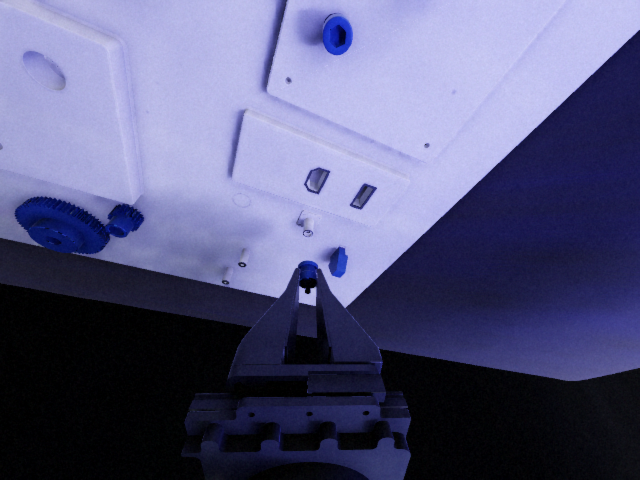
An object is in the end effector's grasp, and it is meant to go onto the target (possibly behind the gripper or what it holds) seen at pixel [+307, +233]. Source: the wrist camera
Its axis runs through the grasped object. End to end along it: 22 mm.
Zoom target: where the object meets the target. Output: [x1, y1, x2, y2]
[260, 200, 360, 300]
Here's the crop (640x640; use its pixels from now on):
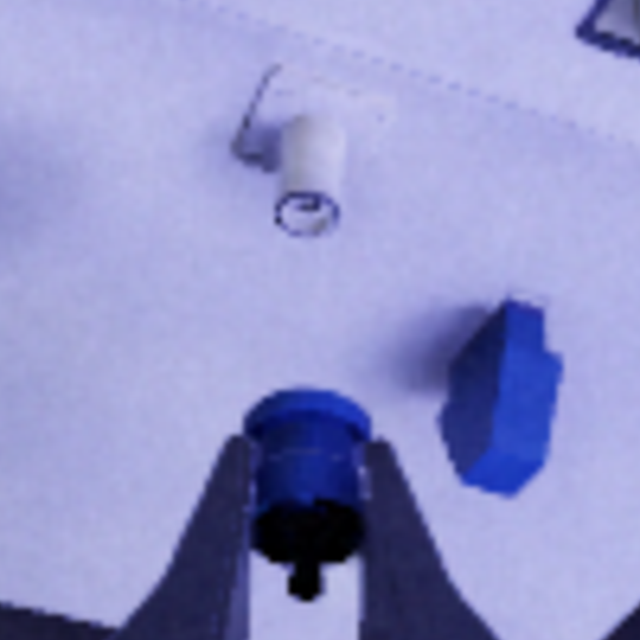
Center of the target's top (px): (307, 217)
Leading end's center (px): (307, 425)
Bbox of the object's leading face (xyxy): [242, 384, 372, 464]
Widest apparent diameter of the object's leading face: 130 px
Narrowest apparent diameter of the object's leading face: 81 px
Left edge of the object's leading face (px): (241, 423)
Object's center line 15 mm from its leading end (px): (304, 537)
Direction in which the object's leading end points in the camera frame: [-0.01, -0.72, 0.70]
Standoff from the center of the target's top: 33.9 mm
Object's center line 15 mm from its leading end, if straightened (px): (300, 539)
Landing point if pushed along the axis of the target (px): (320, 209)
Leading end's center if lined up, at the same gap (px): (292, 433)
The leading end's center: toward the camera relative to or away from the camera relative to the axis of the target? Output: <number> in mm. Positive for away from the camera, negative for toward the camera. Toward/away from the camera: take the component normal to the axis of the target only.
-1.6
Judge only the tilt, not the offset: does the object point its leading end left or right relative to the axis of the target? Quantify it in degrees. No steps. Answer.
Left, 1°
